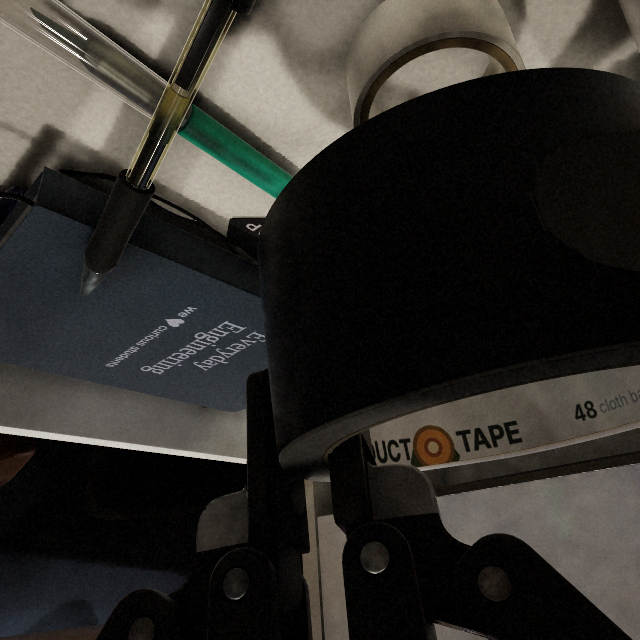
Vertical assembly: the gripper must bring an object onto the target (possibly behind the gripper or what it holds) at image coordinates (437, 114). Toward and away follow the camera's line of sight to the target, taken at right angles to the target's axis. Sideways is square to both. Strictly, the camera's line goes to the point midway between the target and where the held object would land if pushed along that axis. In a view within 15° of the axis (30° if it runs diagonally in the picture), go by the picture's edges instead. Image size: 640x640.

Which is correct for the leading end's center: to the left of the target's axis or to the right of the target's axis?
Left
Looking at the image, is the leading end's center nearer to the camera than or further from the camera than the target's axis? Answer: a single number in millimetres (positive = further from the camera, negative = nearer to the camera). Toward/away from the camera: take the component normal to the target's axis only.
0.8
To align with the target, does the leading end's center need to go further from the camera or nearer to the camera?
Nearer
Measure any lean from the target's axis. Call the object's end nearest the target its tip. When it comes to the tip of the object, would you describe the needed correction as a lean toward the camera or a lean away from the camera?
Away
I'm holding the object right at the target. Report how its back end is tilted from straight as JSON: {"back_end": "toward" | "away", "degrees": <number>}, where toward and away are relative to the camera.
{"back_end": "away", "degrees": 4.2}
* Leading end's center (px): [452, 235]
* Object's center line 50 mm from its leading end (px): [513, 434]
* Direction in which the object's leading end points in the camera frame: [-0.15, -0.90, 0.40]
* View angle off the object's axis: 60.5°
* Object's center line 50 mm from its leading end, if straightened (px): [498, 434]
